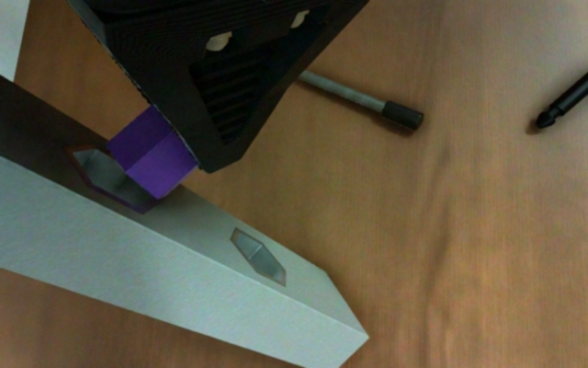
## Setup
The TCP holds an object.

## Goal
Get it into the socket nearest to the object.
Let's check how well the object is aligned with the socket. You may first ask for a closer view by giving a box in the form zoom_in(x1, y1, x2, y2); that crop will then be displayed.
zoom_in(10, 50, 220, 260)
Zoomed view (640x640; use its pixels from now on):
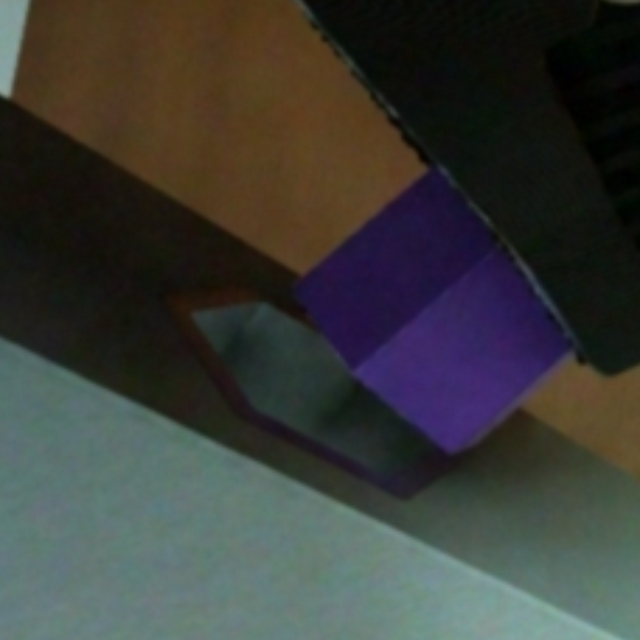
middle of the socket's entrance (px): [322, 385]
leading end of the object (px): [387, 371]
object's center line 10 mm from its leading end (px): [453, 315]
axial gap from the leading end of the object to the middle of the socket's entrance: 4.0 mm

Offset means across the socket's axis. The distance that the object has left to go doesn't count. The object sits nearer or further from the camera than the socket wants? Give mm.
Further, 4.6 mm.

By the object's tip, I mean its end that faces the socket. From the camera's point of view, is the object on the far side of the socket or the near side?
The far side

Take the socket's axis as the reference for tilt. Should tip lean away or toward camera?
away

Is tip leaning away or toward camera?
toward

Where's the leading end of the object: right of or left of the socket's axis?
right

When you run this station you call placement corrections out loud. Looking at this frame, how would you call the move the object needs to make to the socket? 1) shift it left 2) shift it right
1

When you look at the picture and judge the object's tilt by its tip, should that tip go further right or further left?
The tip should go further right.

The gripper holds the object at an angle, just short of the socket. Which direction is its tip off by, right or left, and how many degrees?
Left, 8 degrees
